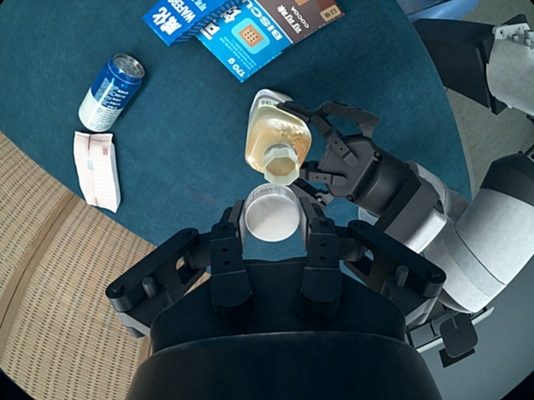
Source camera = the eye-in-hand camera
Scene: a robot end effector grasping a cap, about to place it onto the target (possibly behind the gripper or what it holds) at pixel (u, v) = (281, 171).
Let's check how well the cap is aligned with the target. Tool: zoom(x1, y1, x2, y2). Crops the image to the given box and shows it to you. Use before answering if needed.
zoom(180, 130, 310, 260)
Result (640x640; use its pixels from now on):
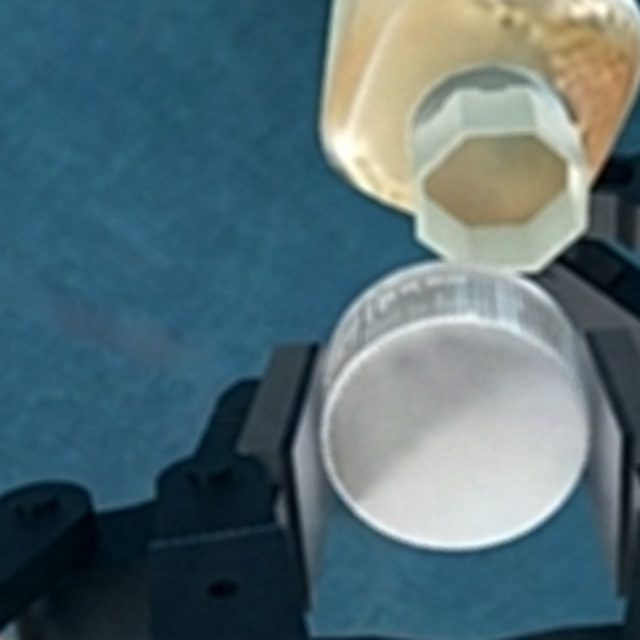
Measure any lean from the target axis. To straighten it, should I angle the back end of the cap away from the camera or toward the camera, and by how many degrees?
Away from the camera, 14 degrees
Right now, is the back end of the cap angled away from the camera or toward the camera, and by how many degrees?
Toward the camera, 14 degrees
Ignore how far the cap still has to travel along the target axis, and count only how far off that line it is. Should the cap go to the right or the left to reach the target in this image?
The right
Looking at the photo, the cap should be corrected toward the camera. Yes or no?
Yes
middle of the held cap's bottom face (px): (454, 379)
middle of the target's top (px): (500, 203)
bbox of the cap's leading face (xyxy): [325, 259, 581, 487]
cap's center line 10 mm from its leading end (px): (455, 413)
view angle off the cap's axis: 28°
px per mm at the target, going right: 6.0
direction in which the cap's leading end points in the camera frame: [0.00, -0.43, 0.90]
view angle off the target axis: 33°
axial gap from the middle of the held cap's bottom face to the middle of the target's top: 38.0 mm
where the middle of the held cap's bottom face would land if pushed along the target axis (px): (444, 231)
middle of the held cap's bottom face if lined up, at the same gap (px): (521, 349)
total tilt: 14°
